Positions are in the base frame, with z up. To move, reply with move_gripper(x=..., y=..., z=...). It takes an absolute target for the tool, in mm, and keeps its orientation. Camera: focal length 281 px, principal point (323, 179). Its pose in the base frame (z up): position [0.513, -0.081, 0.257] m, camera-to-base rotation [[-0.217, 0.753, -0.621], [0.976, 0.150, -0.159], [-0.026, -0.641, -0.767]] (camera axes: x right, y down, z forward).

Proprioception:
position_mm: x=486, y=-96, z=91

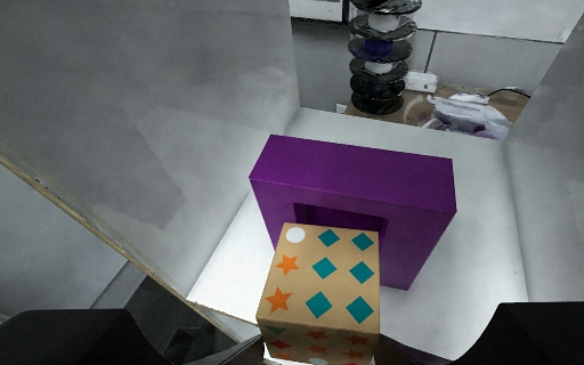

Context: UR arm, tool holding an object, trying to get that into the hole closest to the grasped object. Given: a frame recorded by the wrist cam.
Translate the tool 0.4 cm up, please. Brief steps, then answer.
Now at x=486, y=-96, z=91
Move by x=0, y=0, z=4
x: 486 + 0 = 486
y: -96 + 0 = -96
z: 91 + 4 = 95
Final answer: move_gripper(x=486, y=-96, z=95)
